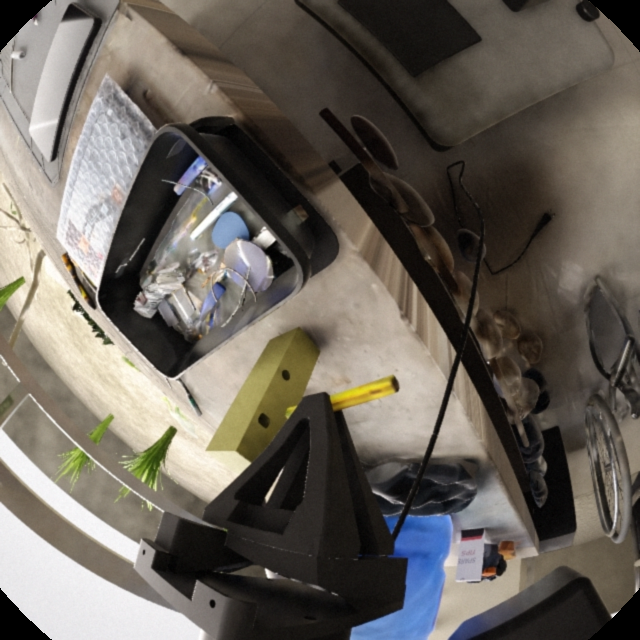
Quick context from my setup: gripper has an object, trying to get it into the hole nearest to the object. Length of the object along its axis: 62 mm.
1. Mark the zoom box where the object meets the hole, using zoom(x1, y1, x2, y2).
zoom(230, 370, 330, 470)
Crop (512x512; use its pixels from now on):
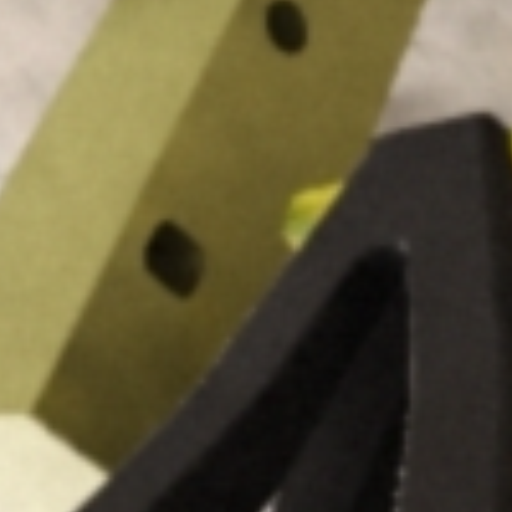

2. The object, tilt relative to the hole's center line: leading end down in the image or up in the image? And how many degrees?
Can't tell exactly from this view: somewhere between 19° up and 10° down. I'd look again from closer, or from another side.

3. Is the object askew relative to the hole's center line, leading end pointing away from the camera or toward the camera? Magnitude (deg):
Unclear from this view: somewhere between 24° toward and 4° away. I'd look again from closer, or from another side.
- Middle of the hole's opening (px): x=175, y=259
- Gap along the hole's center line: 21 mm
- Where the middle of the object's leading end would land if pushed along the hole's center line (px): x=175, y=255
